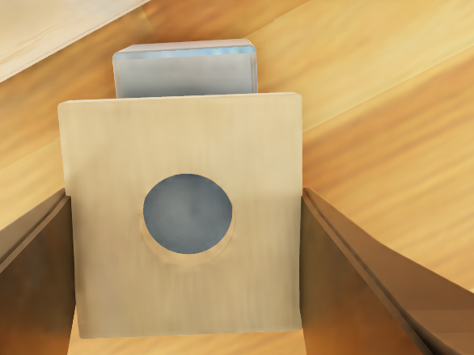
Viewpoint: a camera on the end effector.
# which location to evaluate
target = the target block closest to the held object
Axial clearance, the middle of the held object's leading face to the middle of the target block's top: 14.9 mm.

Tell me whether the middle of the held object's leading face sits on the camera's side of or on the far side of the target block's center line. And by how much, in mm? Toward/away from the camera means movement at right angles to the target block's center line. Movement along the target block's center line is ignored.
0 mm
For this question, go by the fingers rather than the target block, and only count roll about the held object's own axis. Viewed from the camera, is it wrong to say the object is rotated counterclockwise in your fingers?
No
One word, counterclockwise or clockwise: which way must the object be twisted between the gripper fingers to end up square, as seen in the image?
clockwise
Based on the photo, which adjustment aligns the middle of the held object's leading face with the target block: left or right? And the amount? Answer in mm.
1 mm right
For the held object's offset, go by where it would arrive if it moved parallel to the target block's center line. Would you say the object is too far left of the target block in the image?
Yes
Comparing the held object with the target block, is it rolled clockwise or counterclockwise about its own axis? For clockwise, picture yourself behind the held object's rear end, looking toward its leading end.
clockwise
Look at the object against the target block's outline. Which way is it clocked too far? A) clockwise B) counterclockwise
A
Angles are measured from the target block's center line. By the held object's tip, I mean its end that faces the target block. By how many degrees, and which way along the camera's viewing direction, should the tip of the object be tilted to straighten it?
5° toward the camera
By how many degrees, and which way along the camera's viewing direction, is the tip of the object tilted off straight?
5° away from the camera
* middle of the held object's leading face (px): [187, 211]
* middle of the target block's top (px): [194, 193]
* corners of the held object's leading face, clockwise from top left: [66, 98], [295, 92], [296, 314], [85, 323]
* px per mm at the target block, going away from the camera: 4.4
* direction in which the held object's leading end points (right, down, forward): [-0.06, -0.24, 0.97]
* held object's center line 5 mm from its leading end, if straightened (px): [185, 219]
